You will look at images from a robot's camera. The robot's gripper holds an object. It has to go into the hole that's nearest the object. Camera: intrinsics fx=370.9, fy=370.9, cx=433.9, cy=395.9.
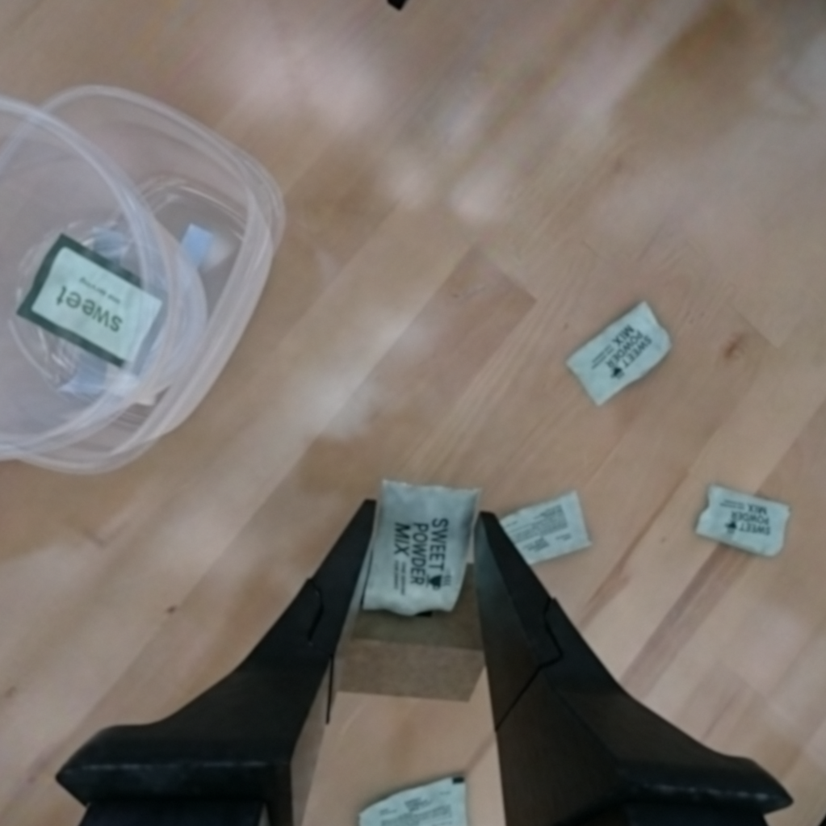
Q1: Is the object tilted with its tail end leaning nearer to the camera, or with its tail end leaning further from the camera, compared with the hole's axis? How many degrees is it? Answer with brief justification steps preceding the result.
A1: If it were straight, the object would be seen about 35° from end-on
It's seen about 35° from end-on
Its tail end leans 35 - 35 = 0°
Answer: 0 deg

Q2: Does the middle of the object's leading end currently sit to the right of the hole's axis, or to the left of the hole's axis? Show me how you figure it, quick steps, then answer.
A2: Leading end at (407, 611), hole at (392, 604)
Gap along the axis ≈ 1.4 mm
Pushed straight in, it lands at (406, 613)
Its miss has a component of 16.3 px to the right
Scale that way ≈ 2.63 px/mm
Offset = 16.3 / 2.63 = 6.2 mm
Answer: right

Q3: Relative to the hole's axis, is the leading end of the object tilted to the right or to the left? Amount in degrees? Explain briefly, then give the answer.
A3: Leading end at (407, 611)
50 mm back along its center line: (429, 509)
If it were straight, that would be at (433, 511)
The difference has a component of 4.5 px to the left
At about 3.13 px/mm, that's 4.5 / 3.13 = 1.4 mm
Its tail end leans asin(1.4 / 50) = 2° that way, so its leading end points to the right
Answer: right, 2 deg

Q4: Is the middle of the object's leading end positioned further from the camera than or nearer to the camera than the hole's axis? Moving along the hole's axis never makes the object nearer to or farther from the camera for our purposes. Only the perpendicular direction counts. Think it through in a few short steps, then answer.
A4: Leading end at (407, 611), hole at (392, 604)
Gap along the axis ≈ 1.4 mm
Pushed straight in, it lands at (406, 613)
Its miss has a component of 4.9 px nearer to the camera
Scale that way ≈ 2.5 px/mm
Offset = 4.9 / 2.5 = 2.0 mm
Answer: nearer

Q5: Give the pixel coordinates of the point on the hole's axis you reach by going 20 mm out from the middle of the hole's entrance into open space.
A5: (400, 569)

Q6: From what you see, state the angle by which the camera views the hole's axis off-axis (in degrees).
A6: 35 deg

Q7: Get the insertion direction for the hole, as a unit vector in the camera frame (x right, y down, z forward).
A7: [-0.20, 0.88, 0.43]

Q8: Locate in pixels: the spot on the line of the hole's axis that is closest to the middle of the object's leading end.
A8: (392, 602)
